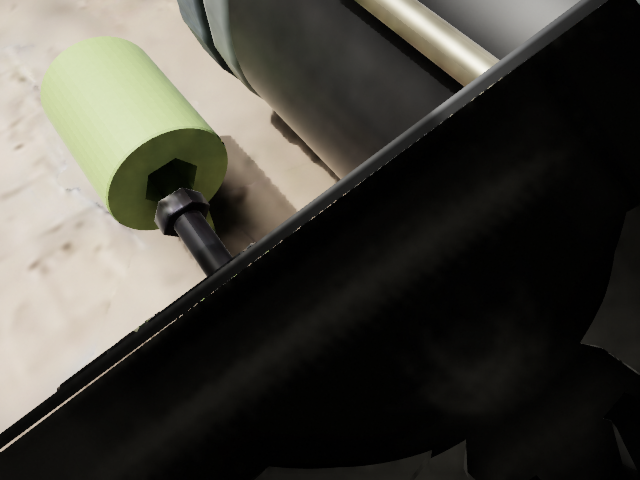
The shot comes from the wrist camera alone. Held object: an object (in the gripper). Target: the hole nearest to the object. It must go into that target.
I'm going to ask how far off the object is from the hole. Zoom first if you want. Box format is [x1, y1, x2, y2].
[90, 130, 250, 290]
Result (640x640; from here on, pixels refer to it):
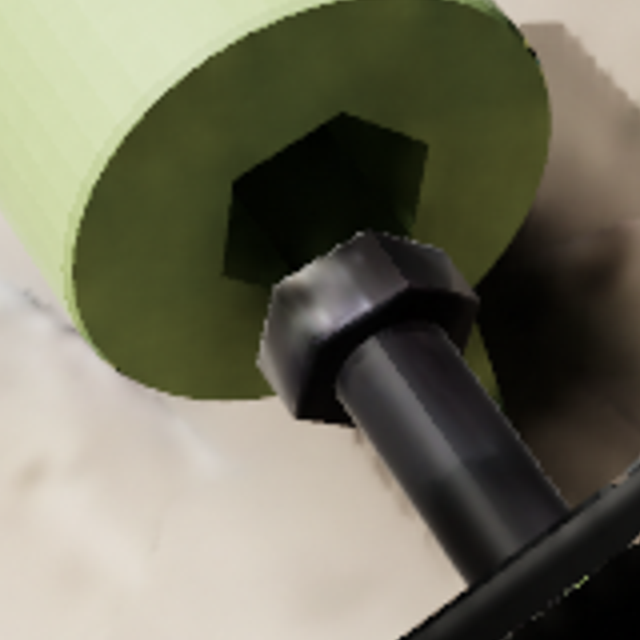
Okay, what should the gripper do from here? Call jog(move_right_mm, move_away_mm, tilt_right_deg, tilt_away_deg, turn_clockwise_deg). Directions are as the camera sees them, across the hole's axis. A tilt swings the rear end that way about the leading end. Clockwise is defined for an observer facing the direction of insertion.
jog(2.3, -3.6, 2, -4, 0)
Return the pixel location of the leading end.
(347, 301)
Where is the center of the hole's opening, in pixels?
(326, 209)
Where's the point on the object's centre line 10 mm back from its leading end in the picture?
(428, 417)
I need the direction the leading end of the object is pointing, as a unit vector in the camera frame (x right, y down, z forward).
[-0.58, -0.72, 0.38]
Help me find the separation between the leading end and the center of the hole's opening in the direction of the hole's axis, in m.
0.004
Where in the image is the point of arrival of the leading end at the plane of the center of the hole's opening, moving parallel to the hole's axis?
(318, 261)
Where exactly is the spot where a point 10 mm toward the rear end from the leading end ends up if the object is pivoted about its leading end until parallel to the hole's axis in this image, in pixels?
(428, 409)
